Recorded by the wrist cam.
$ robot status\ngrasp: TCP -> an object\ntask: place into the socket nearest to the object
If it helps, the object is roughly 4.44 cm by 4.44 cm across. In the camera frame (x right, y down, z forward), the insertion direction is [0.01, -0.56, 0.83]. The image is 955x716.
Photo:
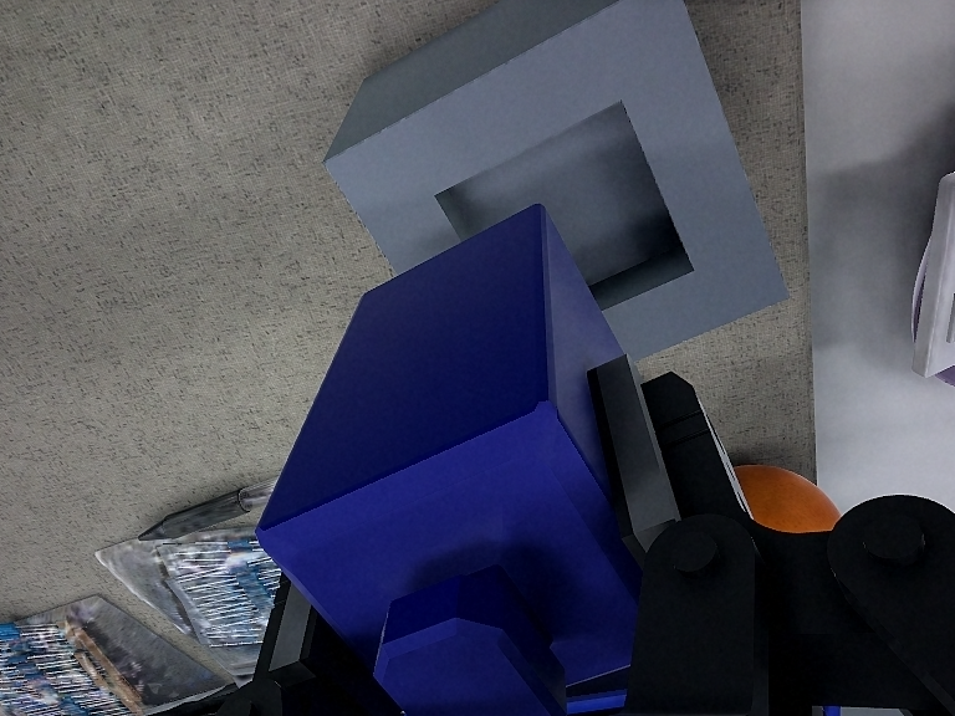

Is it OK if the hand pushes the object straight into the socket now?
No. Tilt the object's back end 6° farther from the camera, pivoting on its leading end. Move the object 18.5 mm right and 5.5 mm closer to the camera. Then slide it straight in.

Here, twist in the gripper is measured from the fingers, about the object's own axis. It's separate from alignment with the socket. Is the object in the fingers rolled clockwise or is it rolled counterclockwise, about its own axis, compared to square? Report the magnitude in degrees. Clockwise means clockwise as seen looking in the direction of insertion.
0°

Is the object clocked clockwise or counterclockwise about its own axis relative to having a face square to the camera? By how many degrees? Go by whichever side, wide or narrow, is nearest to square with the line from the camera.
counterclockwise, 33°
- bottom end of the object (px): (498, 332)
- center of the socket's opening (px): (567, 234)
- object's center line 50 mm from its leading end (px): (487, 468)
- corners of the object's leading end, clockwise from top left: (359, 294), (541, 198), (633, 368), (461, 444)
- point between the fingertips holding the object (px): (493, 480)
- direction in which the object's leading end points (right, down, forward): [0.06, -0.48, 0.88]
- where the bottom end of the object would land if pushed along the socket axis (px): (496, 261)
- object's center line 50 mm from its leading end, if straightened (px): (500, 489)
